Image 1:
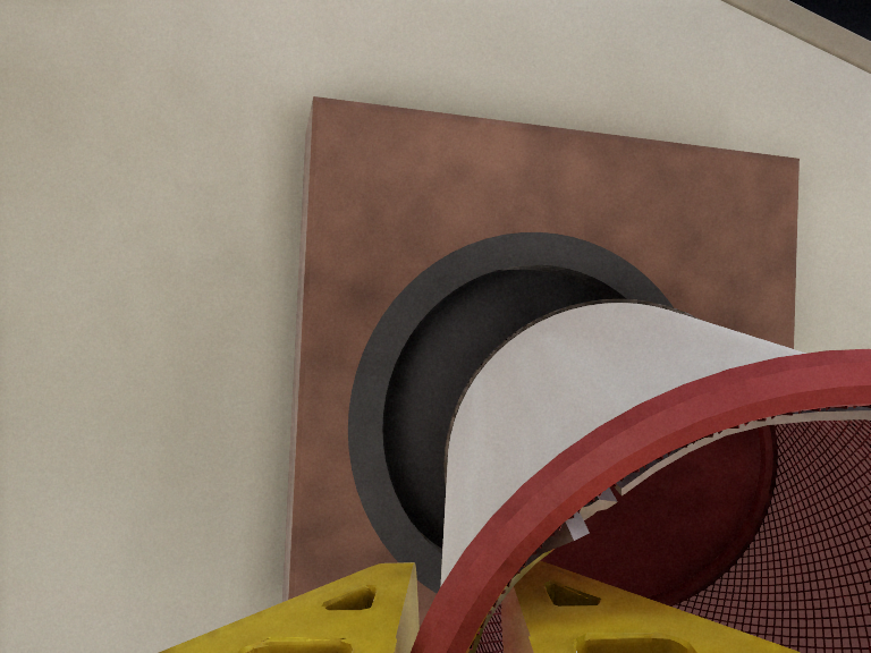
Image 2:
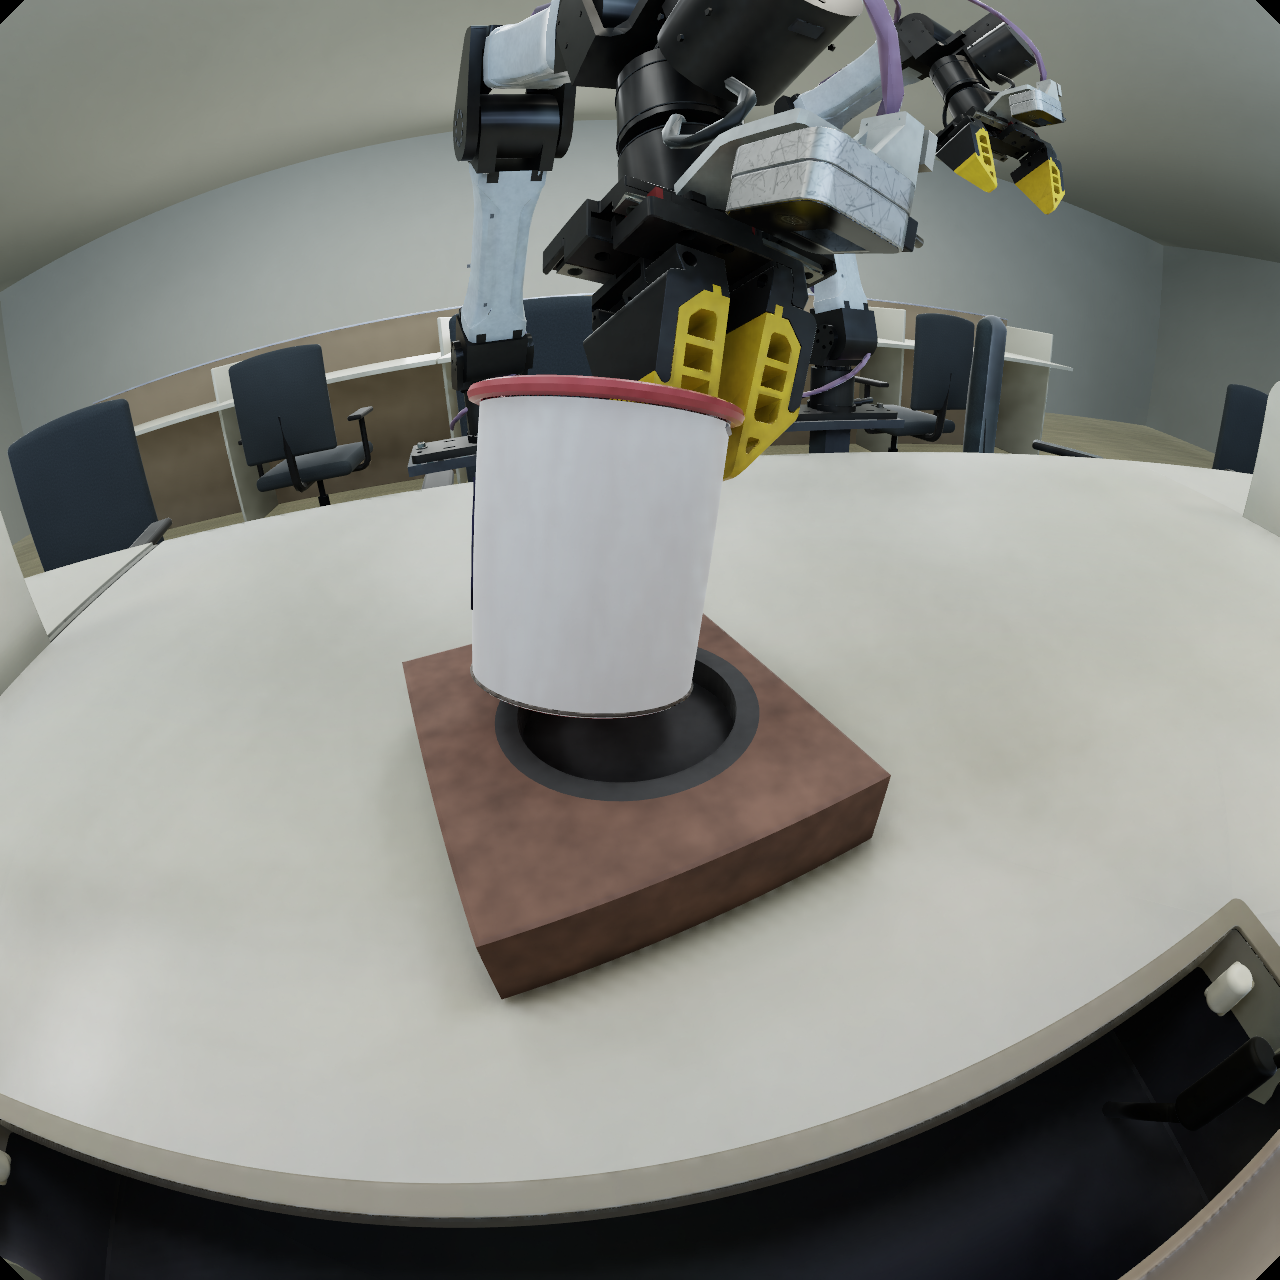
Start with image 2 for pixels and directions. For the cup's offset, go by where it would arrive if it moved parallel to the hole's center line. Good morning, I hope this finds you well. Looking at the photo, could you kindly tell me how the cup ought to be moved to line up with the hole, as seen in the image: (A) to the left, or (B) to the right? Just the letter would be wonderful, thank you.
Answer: B

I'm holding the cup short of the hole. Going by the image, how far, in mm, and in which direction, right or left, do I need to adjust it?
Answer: 15.2 mm, right

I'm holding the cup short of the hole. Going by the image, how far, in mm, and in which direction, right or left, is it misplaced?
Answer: 15.2 mm, left

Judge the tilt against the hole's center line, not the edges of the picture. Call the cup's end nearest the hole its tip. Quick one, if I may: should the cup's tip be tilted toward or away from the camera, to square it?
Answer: Away

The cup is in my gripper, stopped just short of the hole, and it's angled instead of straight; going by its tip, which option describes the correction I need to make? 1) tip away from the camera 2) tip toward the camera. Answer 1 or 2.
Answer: 1

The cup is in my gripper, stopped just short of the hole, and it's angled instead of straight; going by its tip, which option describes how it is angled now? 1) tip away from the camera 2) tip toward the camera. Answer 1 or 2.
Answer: 2

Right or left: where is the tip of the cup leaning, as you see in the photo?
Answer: left

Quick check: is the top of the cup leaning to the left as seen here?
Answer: No.

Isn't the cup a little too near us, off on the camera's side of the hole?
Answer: No
